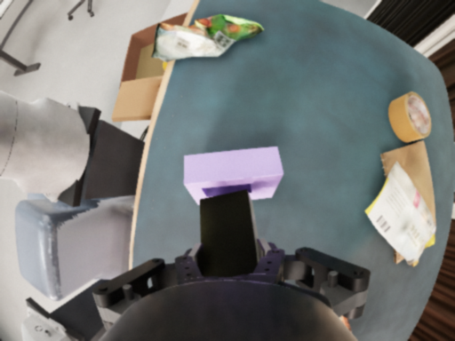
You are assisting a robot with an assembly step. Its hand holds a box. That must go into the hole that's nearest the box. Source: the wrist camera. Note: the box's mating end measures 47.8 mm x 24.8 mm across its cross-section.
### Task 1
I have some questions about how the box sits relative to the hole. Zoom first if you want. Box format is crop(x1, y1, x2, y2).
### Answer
crop(160, 150, 290, 280)
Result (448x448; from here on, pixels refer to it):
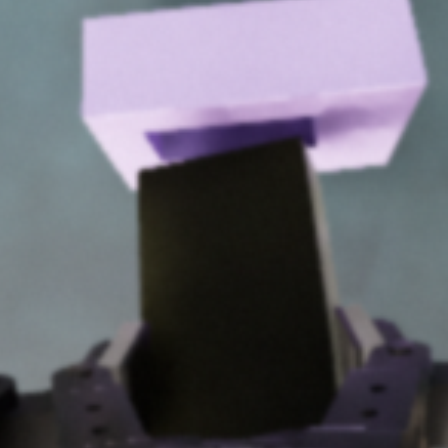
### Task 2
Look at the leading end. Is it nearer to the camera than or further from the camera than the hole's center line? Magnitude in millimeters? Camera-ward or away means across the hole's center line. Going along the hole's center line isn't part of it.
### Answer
Unclear from this view: probably between 10.0 mm nearer and 2.0 mm further. A closer look or another angle would help.
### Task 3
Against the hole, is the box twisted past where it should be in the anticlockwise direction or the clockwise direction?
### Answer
anticlockwise
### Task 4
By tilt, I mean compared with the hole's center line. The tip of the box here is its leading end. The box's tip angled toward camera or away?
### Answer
away
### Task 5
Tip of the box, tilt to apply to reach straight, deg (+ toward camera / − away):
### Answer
11°
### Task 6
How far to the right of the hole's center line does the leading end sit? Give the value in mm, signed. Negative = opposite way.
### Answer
-2.1
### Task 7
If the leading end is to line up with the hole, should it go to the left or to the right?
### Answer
right
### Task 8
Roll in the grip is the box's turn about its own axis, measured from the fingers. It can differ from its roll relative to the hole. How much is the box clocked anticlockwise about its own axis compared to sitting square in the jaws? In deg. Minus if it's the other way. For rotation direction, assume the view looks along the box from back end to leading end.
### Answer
14
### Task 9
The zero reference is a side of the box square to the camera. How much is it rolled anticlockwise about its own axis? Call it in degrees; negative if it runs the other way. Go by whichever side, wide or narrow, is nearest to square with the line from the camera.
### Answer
16
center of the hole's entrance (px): (234, 140)
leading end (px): (230, 172)
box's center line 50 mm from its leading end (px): (242, 341)
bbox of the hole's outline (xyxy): [142, 114, 322, 162]
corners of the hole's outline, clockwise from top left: (142, 132), (322, 114), (316, 146), (157, 162)
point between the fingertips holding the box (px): (245, 357)
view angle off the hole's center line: 70 degrees
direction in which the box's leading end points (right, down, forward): [-0.07, -0.80, 0.59]
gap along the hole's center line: 9.9 mm
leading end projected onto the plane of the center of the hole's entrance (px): (227, 140)
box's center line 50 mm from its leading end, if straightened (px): (246, 346)
